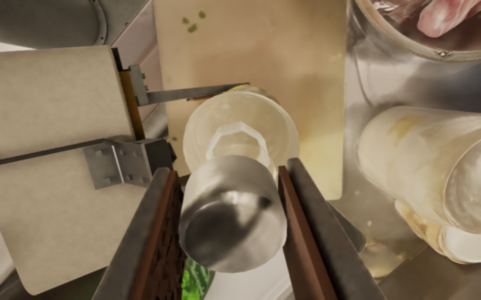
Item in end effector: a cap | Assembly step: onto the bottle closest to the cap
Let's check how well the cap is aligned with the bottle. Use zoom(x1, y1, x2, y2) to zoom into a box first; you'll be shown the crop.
zoom(110, 110, 300, 300)
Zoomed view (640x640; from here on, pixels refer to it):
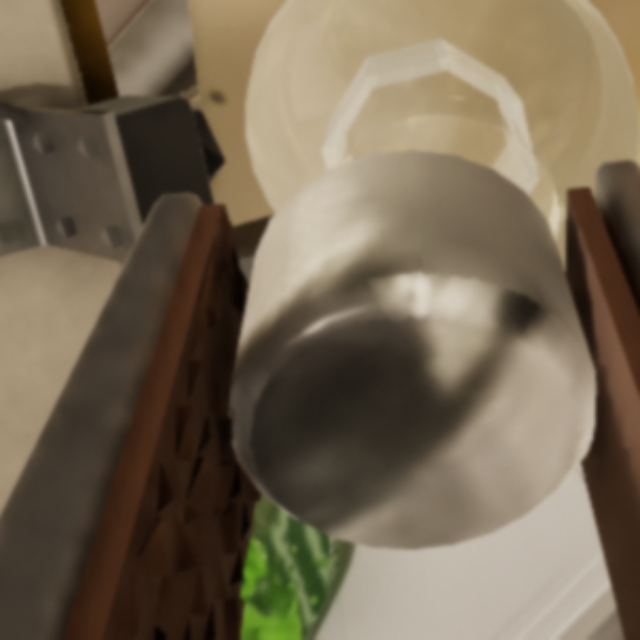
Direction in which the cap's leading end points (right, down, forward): [-0.07, -0.48, 0.87]
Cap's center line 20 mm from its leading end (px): (417, 441)
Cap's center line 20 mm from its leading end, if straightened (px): (412, 386)
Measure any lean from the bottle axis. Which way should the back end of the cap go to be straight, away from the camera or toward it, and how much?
Toward the camera, 15.1 degrees.
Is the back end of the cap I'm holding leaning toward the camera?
No.
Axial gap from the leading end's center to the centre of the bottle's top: 15.2 mm
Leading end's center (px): (408, 282)
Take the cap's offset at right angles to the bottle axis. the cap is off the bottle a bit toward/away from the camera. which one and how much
away, 7.4 mm
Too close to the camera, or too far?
Too far.
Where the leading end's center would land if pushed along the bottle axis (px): (405, 230)
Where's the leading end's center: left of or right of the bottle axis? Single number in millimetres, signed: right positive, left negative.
-3.5
